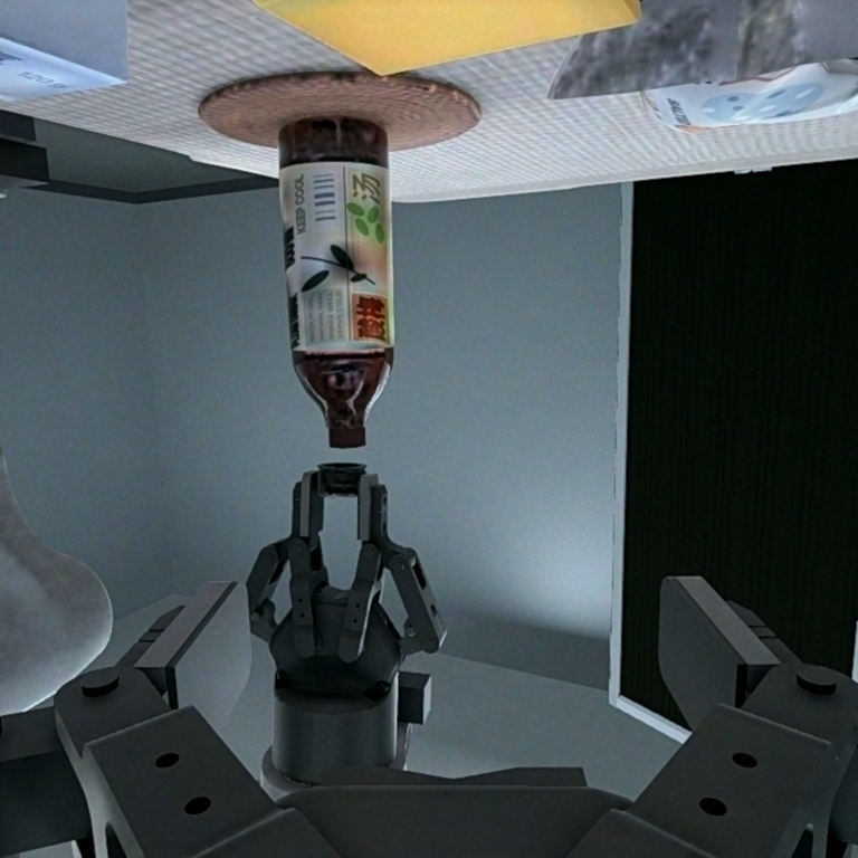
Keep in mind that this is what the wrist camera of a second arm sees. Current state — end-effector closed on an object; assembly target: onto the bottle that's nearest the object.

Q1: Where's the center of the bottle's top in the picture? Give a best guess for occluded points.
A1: (347, 445)
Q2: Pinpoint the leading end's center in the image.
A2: (342, 465)
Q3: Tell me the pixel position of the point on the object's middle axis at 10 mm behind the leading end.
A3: (342, 481)
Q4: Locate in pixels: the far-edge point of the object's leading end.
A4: (341, 462)
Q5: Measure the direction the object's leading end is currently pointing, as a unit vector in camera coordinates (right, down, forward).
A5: [0.02, -1.00, -0.07]
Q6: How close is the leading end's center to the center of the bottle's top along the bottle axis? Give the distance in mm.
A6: 9 mm
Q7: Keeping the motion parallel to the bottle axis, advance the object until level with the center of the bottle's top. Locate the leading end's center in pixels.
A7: (341, 450)
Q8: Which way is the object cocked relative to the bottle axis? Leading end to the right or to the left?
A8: right
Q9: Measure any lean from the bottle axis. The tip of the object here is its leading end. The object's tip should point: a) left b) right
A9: a
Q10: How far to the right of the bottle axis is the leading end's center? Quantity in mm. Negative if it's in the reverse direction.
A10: -4
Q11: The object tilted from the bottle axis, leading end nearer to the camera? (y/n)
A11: no
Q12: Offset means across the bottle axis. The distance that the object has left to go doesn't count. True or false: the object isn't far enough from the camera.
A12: True
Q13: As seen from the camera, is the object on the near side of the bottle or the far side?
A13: near
